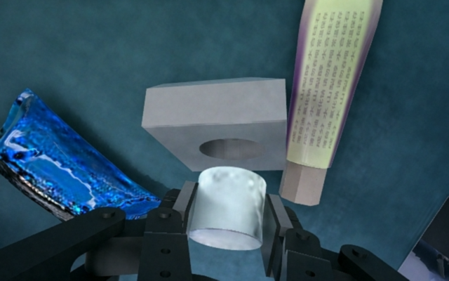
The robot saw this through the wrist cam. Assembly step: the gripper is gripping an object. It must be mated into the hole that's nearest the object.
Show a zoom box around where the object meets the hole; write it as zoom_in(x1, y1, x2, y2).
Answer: zoom_in(160, 90, 340, 270)
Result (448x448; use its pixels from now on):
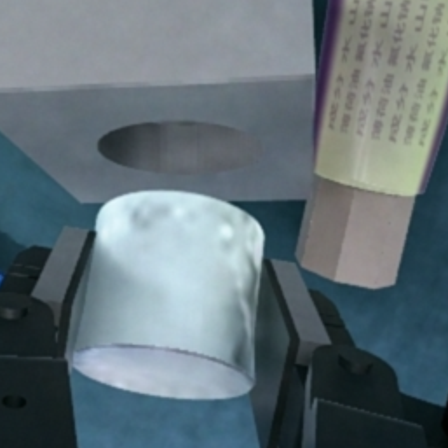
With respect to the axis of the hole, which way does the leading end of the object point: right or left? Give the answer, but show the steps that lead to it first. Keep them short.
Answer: Leading end at (180, 228)
20 mm back along its center line: (168, 324)
If it were straight, that would be at (177, 329)
The difference has a component of 9.6 px left
At about 5.14 px/mm, that's 9.6 / 5.14 = 1.9 mm
Its rear end leans asin(1.9 / 20) = 5° that way, so its leading end points right
Answer: Right
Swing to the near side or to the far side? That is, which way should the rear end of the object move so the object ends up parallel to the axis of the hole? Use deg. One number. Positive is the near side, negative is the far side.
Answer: -13
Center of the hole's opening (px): (180, 150)
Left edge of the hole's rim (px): (97, 148)
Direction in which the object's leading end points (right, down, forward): [0.13, -0.84, 0.53]
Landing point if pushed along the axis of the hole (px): (181, 149)
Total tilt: 14 degrees
